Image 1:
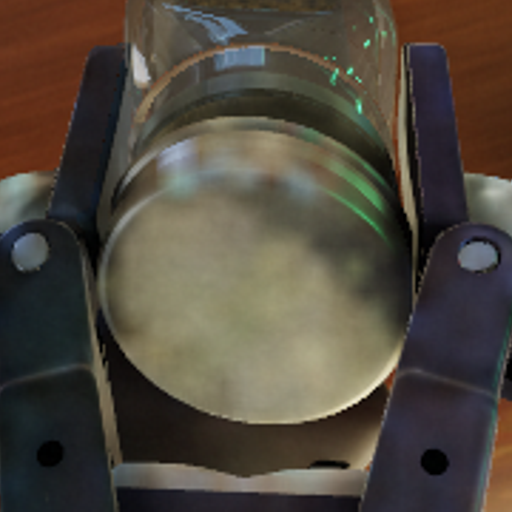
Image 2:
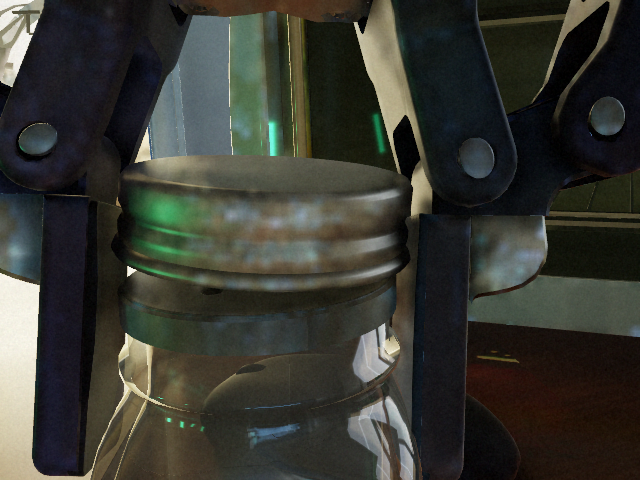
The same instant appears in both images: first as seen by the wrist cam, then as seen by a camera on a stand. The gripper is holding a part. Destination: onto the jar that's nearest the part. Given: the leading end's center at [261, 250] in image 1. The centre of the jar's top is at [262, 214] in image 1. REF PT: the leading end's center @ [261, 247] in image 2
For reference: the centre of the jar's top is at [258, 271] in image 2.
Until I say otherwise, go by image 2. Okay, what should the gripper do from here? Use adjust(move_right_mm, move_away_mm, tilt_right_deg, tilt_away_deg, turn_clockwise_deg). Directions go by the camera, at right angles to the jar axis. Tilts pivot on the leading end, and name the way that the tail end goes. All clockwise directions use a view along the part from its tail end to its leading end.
adjust(-0.8, -4.5, -5, 1, 0)

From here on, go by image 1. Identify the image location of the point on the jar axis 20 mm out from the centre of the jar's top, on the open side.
[268, 310]

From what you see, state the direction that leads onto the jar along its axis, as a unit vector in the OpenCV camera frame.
[-0.03, -0.45, 0.89]

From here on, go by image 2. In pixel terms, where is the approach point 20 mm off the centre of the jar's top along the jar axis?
[249, 136]

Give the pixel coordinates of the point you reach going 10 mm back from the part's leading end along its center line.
[262, 183]

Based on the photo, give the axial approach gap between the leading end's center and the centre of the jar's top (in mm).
2.6 mm

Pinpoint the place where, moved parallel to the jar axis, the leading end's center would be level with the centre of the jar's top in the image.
[262, 263]

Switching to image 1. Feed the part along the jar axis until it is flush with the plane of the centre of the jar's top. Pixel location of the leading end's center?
[260, 238]

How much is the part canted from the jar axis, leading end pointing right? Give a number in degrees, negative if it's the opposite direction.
5

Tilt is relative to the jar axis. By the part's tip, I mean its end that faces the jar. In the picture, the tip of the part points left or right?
right
